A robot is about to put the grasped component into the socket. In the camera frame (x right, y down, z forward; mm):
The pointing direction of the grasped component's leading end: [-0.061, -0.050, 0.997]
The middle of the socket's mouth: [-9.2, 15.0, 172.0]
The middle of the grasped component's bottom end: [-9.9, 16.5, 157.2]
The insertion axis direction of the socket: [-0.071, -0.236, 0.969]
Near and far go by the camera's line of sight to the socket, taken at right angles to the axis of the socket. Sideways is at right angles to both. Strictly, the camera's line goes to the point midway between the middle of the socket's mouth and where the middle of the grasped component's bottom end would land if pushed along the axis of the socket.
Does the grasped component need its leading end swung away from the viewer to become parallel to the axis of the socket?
no

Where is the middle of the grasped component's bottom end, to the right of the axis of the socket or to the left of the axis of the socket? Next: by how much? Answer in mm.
left, 2 mm

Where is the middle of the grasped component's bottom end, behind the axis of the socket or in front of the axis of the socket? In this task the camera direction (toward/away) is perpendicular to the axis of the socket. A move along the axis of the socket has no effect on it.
in front

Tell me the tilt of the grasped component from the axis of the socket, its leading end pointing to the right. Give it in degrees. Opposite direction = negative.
0
